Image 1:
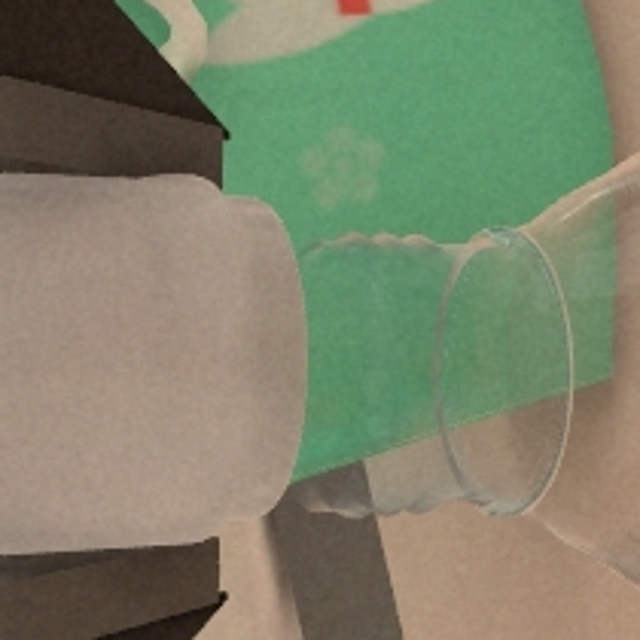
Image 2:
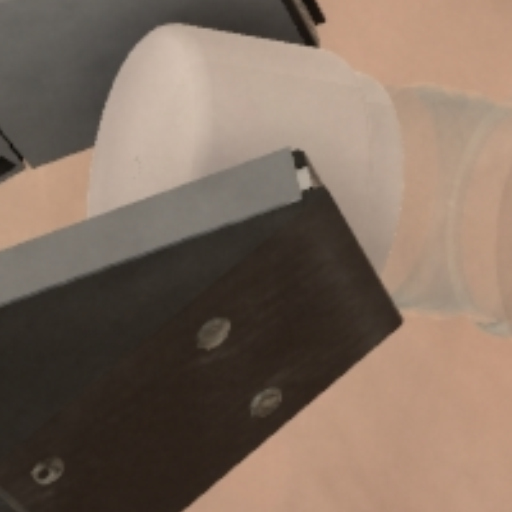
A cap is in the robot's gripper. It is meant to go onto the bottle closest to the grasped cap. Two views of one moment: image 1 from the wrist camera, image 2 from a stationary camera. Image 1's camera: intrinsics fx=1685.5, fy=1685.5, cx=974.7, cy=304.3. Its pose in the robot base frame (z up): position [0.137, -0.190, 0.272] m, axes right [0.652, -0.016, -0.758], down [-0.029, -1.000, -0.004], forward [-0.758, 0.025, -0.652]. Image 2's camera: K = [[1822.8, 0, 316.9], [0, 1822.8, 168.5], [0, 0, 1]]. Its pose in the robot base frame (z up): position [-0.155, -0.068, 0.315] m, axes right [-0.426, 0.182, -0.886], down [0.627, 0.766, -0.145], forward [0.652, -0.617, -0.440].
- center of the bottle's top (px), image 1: (336, 375)
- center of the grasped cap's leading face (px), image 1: (253, 357)
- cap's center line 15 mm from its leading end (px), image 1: (69, 360)
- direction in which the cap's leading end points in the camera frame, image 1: [0.76, 0.00, 0.65]
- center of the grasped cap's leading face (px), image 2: (339, 200)
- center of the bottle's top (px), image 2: (396, 195)
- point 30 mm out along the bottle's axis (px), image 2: (153, 156)
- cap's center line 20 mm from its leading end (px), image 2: (175, 174)
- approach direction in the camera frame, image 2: [0.89, 0.14, 0.44]
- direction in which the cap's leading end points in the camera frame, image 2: [0.88, 0.15, 0.44]
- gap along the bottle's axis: 8 mm
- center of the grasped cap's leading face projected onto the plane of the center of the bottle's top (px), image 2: (398, 209)
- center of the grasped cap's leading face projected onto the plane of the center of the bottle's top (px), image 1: (337, 356)
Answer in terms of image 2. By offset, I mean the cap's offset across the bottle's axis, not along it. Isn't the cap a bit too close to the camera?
Yes
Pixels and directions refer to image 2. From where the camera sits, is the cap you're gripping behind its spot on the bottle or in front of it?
In front
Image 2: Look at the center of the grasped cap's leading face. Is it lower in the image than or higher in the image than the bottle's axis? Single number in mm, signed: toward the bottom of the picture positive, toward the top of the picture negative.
2
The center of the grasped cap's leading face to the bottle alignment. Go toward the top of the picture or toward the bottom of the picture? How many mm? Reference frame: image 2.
up, 2 mm
